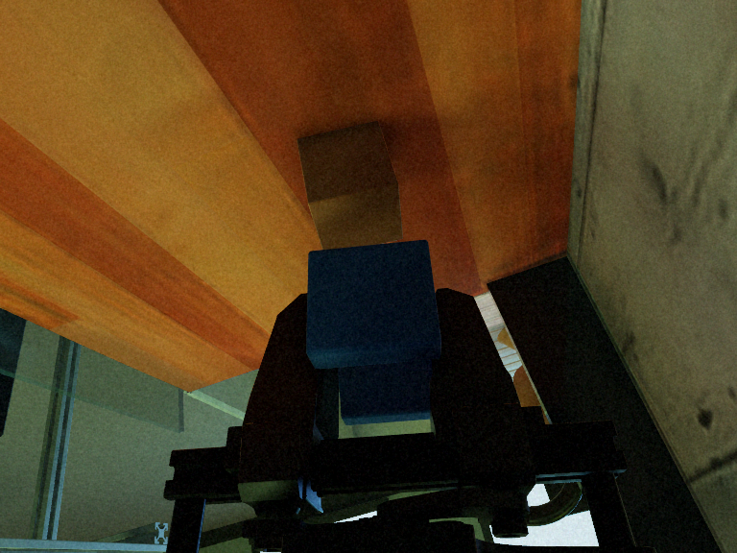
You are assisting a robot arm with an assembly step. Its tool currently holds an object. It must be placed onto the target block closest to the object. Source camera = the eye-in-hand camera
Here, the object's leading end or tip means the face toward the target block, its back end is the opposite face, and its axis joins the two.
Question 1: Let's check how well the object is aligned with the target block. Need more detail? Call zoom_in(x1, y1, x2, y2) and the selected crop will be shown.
zoom_in(200, 130, 560, 490)
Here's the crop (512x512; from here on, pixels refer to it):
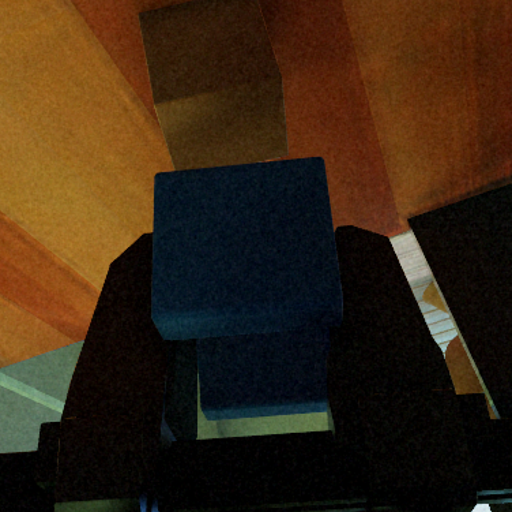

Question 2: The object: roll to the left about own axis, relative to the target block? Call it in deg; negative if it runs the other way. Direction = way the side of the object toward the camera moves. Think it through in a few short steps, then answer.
Across its leading end, its midline runs from (183, 250) to (324, 237)
Matched to the target block, that would run from (183, 250) to (324, 237)
So it's rolled about 0°
So: 0

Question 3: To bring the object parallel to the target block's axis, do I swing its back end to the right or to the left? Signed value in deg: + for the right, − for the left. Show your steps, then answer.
Leading end at (253, 244)
20 mm back along its center line: (259, 334)
If it were straight, that would be at (274, 331)
The difference has a component of 15.9 px to the left
At about 5.16 px/mm, that's 15.9 / 5.16 = 3.1 mm
Its back end leans asin(3.1 / 20) = 9° that way, so its leading end points to the right
So: +9
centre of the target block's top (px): (226, 132)
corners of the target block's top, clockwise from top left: (152, 104), (284, 74), (290, 156), (177, 182)
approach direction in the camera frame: [-0.20, -0.82, 0.54]
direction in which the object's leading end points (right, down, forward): [-0.05, -0.85, 0.53]
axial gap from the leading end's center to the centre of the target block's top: 31.3 mm
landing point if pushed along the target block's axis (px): (225, 130)
